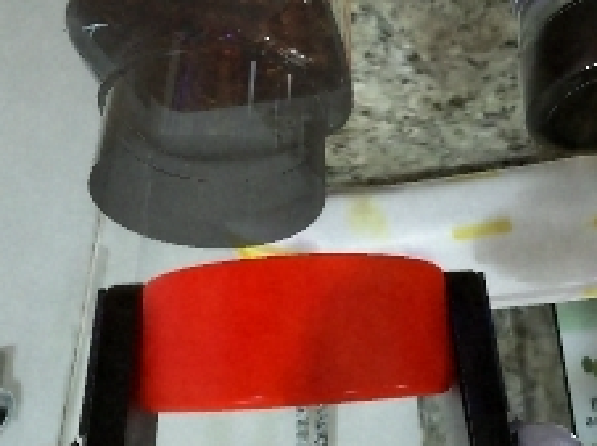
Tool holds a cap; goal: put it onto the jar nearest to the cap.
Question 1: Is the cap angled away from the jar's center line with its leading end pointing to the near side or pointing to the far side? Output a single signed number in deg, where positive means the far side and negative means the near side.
-13

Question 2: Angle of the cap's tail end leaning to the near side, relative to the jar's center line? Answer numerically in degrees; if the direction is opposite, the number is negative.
-13

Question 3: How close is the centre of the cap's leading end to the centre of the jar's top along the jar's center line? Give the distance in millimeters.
23 mm

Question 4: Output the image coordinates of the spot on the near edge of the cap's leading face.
(313, 251)

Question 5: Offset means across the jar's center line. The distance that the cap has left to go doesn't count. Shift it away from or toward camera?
Away

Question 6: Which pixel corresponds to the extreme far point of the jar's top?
(213, 249)

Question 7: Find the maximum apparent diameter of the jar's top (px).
240 px

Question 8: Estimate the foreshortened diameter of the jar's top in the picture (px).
114 px

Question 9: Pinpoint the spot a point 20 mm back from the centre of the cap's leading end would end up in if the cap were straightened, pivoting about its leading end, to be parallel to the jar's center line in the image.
(294, 387)

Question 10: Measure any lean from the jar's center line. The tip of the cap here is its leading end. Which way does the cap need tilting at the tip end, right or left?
Right

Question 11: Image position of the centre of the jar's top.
(210, 200)

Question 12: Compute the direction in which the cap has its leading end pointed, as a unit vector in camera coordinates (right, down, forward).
[-0.05, -0.96, 0.28]

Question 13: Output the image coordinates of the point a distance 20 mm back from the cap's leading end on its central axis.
(299, 390)

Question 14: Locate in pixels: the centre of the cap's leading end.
(295, 281)
